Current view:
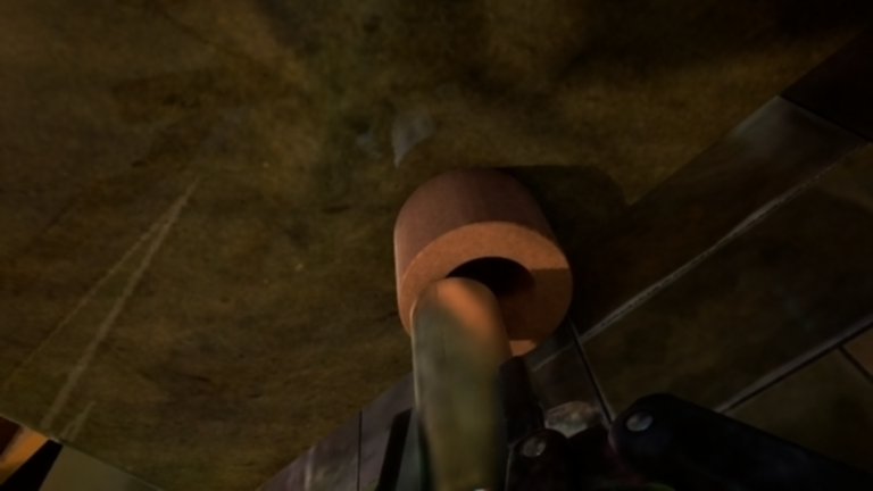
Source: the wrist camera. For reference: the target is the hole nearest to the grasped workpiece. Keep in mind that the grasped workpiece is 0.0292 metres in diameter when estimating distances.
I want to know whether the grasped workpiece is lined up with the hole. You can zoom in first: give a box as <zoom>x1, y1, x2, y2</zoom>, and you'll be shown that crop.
<zoom>240, 141, 590, 491</zoom>
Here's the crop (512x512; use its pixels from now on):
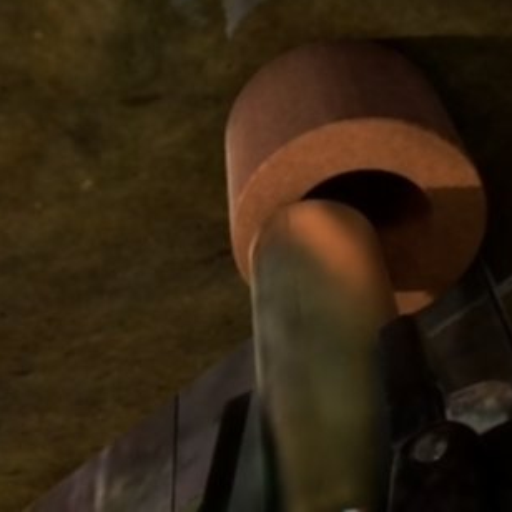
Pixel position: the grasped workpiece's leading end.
[314, 251]
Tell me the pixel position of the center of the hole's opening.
[361, 232]
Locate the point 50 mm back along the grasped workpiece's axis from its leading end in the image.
[343, 425]
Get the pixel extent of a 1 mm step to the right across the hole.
4.5
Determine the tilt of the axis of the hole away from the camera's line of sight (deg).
38°
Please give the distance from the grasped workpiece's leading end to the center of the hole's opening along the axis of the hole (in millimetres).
1.4 mm
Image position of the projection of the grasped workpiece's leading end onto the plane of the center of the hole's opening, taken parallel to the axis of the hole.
[313, 247]
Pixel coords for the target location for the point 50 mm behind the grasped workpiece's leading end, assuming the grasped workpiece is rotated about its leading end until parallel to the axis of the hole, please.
[348, 429]
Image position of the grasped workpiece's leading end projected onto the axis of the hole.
[362, 236]
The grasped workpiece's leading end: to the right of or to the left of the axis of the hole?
left
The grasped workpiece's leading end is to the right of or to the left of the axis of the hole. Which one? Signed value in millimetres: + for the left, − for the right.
11.2
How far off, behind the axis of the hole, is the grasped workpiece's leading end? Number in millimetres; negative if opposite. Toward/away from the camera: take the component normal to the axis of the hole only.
1.1
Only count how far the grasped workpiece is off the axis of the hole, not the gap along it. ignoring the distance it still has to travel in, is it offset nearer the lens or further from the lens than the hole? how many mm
further from the lens, 1.1 mm
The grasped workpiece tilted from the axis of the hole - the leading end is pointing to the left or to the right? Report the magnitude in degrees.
right, 1°
